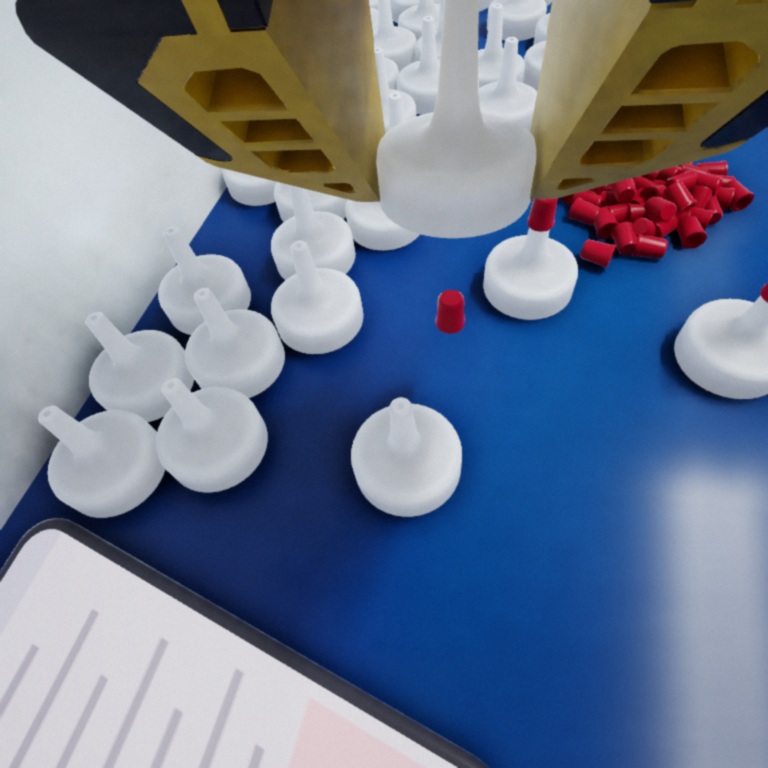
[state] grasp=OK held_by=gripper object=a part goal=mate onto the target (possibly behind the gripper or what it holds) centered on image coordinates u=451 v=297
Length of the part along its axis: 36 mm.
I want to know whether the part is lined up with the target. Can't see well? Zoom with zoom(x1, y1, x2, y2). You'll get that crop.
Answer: zoom(270, 20, 690, 440)
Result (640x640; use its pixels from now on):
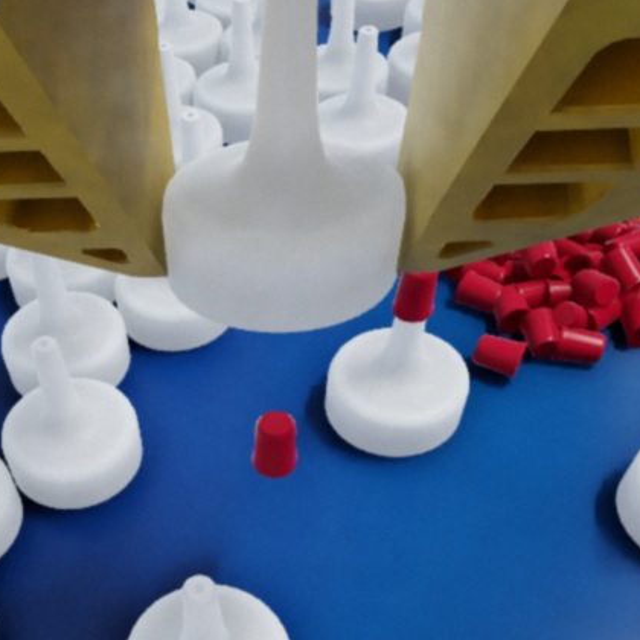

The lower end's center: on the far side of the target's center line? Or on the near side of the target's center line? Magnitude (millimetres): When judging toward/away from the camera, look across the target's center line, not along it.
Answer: near side, 1.5 mm

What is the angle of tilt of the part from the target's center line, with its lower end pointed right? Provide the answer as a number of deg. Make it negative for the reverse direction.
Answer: 0

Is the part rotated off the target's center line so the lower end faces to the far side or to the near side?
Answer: near side

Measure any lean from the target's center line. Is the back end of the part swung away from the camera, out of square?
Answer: Yes

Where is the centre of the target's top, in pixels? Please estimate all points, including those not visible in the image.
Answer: [275, 422]

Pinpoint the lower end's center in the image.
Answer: [279, 266]

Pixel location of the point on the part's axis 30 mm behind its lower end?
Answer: [289, 18]

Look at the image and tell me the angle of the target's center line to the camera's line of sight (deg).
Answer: 42°

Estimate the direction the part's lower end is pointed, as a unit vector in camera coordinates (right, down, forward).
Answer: [0.07, 0.65, 0.76]

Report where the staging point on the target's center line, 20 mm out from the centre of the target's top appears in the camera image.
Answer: [278, 335]

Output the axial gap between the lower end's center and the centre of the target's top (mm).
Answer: 34.0 mm

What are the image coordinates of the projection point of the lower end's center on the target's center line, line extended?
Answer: [281, 259]

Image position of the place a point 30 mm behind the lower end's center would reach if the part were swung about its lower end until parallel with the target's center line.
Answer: [286, 33]

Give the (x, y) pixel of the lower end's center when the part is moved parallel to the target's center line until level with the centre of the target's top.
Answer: [274, 429]
